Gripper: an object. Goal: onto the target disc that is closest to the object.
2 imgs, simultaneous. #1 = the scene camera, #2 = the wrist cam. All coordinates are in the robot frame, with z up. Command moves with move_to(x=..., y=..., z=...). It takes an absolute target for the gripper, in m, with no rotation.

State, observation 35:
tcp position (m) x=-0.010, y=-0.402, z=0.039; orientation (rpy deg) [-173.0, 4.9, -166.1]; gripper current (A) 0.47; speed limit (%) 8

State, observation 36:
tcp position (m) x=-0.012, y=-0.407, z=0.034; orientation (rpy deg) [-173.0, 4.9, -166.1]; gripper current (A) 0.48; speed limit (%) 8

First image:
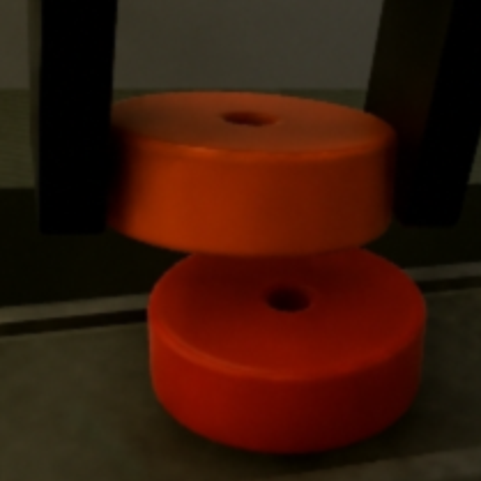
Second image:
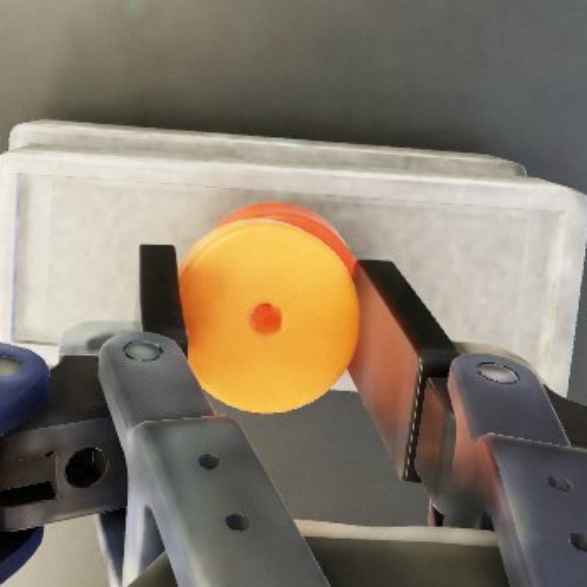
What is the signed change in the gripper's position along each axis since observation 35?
x=-0.002, y=-0.005, z=-0.005
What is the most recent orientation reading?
[-173.0, 4.9, -166.1]
